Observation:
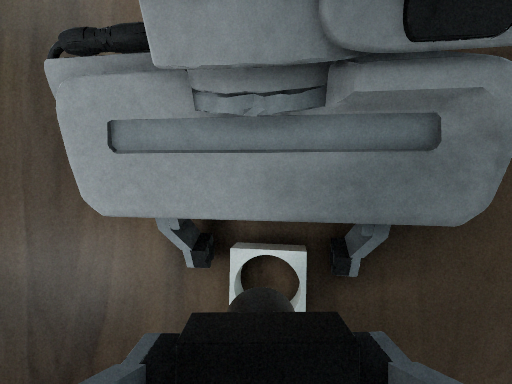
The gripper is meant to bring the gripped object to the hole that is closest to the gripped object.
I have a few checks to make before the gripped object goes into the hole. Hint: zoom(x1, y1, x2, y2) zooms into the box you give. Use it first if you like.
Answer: zoom(180, 174, 390, 384)
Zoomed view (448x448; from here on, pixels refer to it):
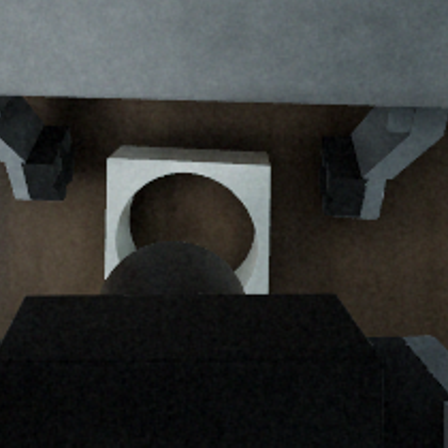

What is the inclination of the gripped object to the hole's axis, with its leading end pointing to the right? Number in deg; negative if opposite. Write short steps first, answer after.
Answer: Leading end at [172, 316]
30 mm back along its center line: [176, 400]
If it were straight, that would be at [152, 398]
The difference has a component of 23.9 px to the right
At about 5.64 px/mm, that's 23.9 / 5.64 = 4.2 mm
Its back end leans asin(4.2 / 30) = 8° that way, so its leading end points to the left
=> -8

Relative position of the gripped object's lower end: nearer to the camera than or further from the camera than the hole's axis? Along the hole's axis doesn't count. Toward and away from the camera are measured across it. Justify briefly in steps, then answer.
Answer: Leading end at [172, 316], hole at [185, 243]
Gap along the axis ≈ 30.5 mm
Pushed straight in, it lands at [184, 264]
Its miss has a component of 20.4 px further from the camera
Scale that way ≈ 3.43 px/mm
Offset = 20.4 / 3.43 = 5.9 mm
=> Further
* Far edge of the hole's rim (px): [168, 311]
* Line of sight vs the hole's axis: 21°
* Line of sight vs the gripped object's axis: 27°
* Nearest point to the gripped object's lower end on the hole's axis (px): [173, 290]
